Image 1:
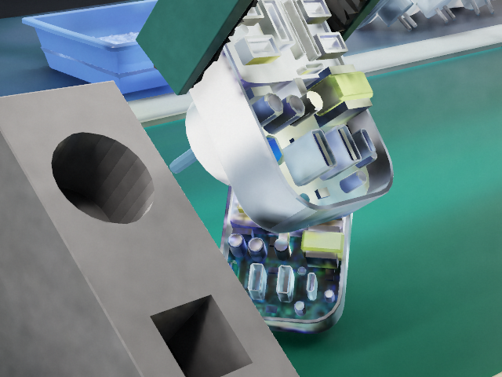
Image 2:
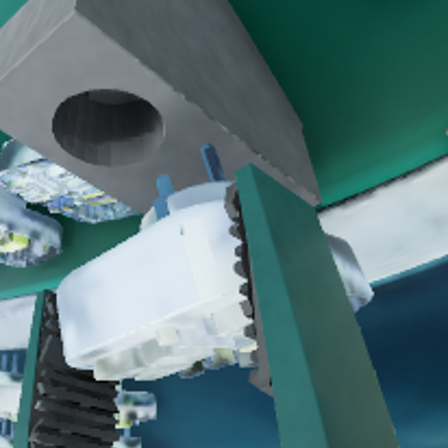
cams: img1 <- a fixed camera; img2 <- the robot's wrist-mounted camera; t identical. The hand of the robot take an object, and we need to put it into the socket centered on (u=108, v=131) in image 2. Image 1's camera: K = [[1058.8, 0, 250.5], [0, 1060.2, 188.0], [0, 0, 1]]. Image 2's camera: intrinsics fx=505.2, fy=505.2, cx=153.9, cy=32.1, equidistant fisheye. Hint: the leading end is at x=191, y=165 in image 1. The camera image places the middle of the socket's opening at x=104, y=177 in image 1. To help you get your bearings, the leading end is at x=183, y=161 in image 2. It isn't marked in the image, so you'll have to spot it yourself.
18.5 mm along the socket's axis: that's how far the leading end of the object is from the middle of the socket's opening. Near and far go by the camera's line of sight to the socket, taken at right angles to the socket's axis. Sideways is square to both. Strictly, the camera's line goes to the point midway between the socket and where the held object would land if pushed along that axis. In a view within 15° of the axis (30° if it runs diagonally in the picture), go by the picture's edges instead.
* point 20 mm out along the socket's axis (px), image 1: x=127, y=143
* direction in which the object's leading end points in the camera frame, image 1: [-0.64, 0.41, 0.64]
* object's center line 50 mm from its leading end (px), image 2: x=229, y=308
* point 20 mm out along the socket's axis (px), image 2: x=105, y=176
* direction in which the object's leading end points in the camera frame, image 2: [-0.21, -0.65, 0.73]
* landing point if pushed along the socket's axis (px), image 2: x=180, y=119
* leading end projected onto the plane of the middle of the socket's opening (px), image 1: x=168, y=195

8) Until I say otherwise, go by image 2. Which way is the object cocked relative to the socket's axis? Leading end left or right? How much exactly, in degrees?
left, 11°

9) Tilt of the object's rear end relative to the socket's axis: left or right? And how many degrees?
right, 11°

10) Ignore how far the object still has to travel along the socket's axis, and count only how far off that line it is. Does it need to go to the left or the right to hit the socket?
left

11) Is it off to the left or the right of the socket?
right

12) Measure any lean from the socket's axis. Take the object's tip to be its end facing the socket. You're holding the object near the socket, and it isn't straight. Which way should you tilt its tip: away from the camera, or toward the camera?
away

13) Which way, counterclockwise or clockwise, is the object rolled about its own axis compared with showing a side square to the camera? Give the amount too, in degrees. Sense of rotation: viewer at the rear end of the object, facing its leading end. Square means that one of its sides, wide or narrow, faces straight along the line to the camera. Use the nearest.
counterclockwise, 31°

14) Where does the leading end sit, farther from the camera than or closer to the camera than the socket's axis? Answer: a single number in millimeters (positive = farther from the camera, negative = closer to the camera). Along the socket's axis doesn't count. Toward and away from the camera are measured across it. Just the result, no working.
-6

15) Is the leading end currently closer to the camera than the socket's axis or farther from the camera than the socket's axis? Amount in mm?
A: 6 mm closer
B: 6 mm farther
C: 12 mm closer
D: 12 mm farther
A
